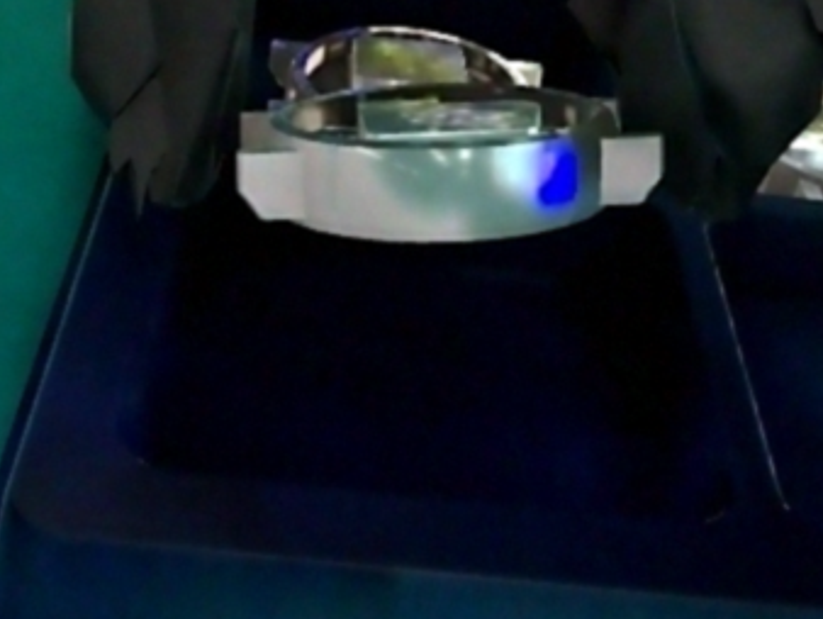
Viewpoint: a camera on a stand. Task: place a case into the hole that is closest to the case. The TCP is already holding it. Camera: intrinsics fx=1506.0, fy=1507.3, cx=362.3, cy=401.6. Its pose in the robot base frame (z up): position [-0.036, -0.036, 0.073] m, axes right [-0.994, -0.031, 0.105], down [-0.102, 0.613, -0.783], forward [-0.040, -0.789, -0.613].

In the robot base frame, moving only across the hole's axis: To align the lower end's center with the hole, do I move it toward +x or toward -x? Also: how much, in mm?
-x, 0.6 mm

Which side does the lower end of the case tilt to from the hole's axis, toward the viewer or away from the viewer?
toward

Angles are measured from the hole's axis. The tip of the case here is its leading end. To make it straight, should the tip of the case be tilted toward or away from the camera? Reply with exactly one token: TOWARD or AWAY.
AWAY

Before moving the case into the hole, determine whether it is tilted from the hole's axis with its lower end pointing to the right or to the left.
right

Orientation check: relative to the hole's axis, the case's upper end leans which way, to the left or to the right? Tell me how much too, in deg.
left, 9°

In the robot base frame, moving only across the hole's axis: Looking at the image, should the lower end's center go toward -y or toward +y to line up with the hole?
-y

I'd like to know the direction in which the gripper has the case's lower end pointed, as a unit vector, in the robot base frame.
[-0.14, 0.28, -0.95]

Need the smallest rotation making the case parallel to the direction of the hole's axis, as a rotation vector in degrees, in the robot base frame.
[-17, -8, 0]

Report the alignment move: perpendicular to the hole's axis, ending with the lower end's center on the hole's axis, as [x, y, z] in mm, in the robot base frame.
[-0.6, -1.3, 0.0]

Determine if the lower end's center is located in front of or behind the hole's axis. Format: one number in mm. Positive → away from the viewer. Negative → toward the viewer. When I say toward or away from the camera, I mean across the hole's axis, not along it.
-1.4

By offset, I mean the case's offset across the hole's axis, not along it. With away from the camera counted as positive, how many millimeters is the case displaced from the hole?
-1.4 mm

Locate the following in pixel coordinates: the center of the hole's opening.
(428, 310)

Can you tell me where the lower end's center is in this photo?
(441, 204)

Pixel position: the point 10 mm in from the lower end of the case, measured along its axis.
(439, 110)

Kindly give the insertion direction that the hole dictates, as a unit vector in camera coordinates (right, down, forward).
[-0.11, 0.78, 0.61]

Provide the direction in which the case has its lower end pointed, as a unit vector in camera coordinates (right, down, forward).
[0.03, 0.93, 0.36]

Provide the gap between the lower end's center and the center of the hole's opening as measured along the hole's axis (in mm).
14.7 mm

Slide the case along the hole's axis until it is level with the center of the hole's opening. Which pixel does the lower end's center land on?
(423, 316)
